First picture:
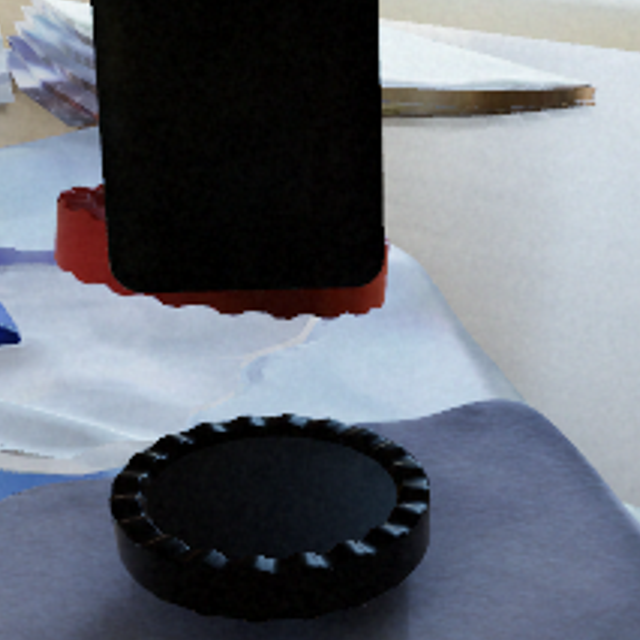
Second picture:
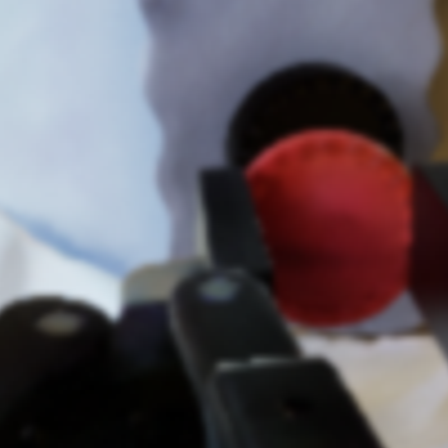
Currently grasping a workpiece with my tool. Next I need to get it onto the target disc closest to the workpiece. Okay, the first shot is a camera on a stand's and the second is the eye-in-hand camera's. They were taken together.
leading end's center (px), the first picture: (224, 279)
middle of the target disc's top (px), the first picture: (272, 481)
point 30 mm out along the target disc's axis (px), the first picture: (267, 182)
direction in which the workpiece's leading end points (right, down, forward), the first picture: [-0.16, 0.95, 0.26]
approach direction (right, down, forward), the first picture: [-0.05, 0.90, 0.43]
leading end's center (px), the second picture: (325, 223)
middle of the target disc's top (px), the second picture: (321, 157)
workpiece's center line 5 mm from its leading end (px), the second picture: (331, 232)
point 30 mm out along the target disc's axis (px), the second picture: (386, 227)
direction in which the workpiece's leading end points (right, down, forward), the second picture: [-0.06, -0.24, 0.97]
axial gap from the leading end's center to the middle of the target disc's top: 19 mm
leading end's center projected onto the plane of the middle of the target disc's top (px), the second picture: (289, 179)
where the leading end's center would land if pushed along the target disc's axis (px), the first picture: (230, 456)

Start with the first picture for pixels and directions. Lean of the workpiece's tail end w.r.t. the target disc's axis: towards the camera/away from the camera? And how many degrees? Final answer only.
9° away

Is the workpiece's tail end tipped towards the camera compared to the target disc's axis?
no

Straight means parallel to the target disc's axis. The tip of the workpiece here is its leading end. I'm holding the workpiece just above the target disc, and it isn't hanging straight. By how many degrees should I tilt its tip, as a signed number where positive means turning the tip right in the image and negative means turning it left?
8°

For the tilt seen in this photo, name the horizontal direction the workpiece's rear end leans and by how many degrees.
Right, 8°

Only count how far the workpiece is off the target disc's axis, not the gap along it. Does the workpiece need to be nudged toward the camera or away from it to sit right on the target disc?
Toward it

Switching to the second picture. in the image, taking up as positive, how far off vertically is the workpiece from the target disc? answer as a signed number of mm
-4 mm

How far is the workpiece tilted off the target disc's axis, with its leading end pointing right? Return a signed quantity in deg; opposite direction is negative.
+8

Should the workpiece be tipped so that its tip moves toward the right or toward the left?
Its tip should move toward the left.

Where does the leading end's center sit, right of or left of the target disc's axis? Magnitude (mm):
6 mm left

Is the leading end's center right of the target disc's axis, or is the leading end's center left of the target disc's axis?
left
